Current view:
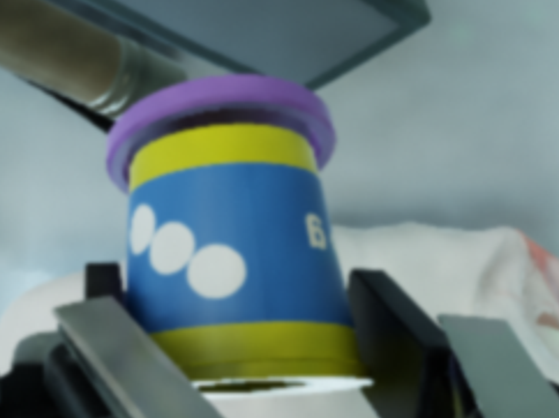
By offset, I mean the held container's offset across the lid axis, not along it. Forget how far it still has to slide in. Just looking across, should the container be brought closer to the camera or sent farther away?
farther away
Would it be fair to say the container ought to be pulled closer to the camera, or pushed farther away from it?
pushed
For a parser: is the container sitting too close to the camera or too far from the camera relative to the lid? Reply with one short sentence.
It is too close to the camera.
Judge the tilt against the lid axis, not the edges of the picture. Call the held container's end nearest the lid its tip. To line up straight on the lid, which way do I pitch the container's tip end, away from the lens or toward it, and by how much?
Away from the lens, 9.9°
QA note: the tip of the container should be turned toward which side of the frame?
Left
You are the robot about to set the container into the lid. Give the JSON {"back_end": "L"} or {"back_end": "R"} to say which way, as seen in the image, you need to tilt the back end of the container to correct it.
{"back_end": "R"}
